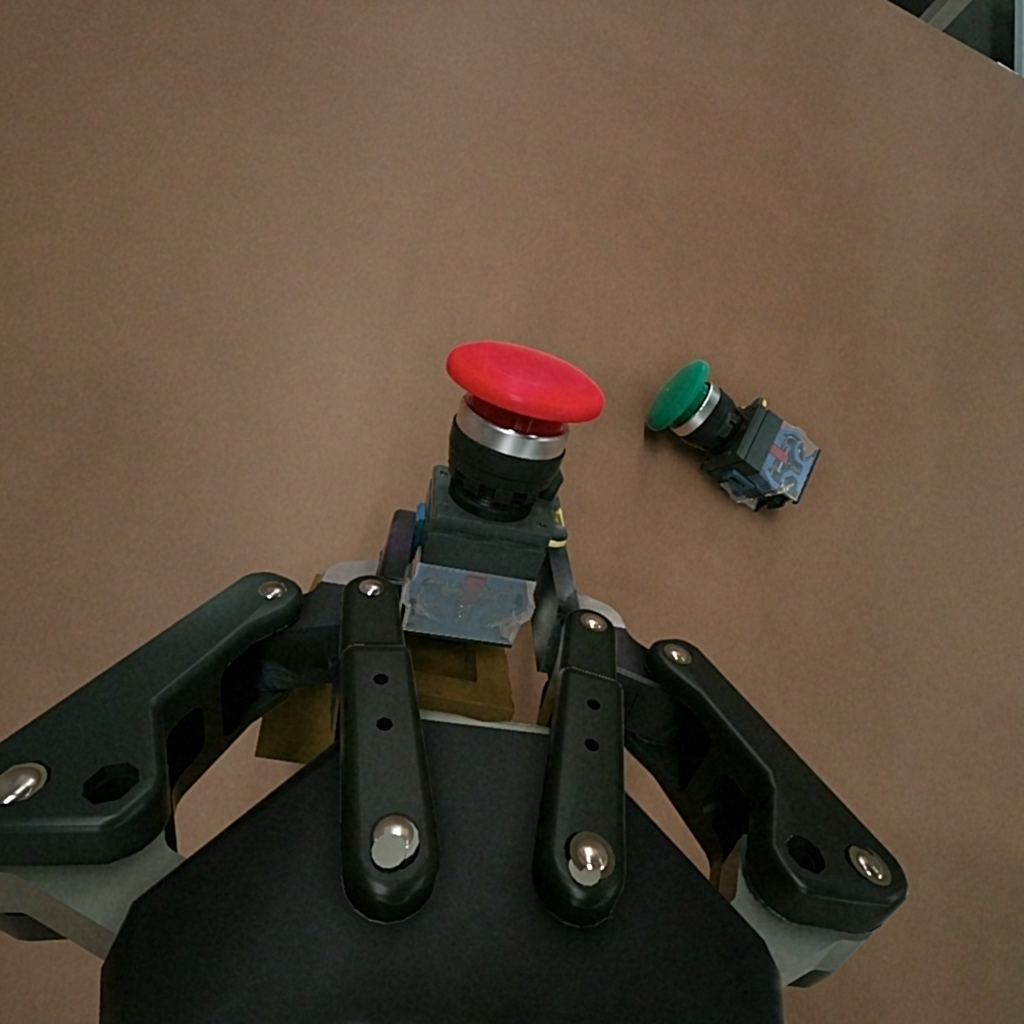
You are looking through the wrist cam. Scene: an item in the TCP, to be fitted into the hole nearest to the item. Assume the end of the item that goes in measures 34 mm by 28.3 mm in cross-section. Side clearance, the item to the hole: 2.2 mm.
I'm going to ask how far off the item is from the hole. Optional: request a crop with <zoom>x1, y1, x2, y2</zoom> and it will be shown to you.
<zoom>170, 270, 640, 740</zoom>
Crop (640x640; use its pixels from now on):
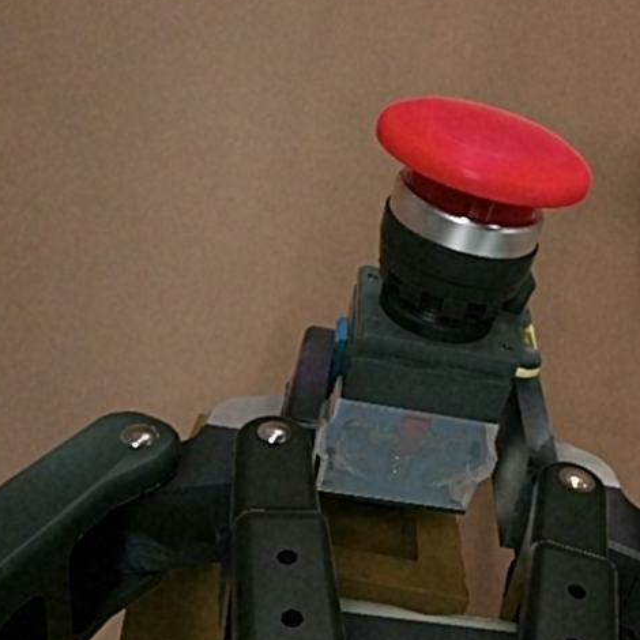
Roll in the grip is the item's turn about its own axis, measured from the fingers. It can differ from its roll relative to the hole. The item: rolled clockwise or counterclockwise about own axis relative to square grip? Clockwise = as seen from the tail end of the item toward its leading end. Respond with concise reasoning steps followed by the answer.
Across its leading end, its midline runs from (317, 453) to (456, 473)
Square in the fingers, that would run from (318, 450) to (457, 477)
So it's rolled about 4° counterclockwise
=> Counterclockwise
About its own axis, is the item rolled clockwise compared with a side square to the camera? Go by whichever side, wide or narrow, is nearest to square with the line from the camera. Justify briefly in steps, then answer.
Across its leading end, its midline runs from (317, 453) to (456, 473)
Square to the camera, that would run from (320, 443) to (456, 484)
So it's rolled about 12° counterclockwise
=> No
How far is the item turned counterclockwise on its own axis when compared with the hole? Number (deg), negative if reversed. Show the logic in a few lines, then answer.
Across its leading end, its midline runs from (317, 453) to (456, 473)
Matched to the hole, that would run from (317, 450) to (457, 476)
So it's rolled about 3° counterclockwise
=> 3
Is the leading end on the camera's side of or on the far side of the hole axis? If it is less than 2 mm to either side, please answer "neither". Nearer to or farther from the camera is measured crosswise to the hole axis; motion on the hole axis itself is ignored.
Far side
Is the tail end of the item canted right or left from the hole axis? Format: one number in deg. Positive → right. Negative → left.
-1
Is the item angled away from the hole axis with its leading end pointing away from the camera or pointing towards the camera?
Away
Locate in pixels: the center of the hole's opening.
(333, 498)
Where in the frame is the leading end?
(388, 463)
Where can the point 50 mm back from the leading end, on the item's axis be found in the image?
(447, 272)
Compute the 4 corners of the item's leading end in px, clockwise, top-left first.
(321, 413), (451, 434), (462, 519), (313, 499)
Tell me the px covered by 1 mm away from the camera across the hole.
2.6
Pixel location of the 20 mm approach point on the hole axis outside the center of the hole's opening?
(355, 421)
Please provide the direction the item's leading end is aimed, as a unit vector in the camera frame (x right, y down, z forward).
[-0.28, 0.83, 0.49]
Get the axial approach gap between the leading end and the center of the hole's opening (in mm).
9.9 mm
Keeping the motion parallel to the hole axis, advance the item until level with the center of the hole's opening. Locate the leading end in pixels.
(377, 499)
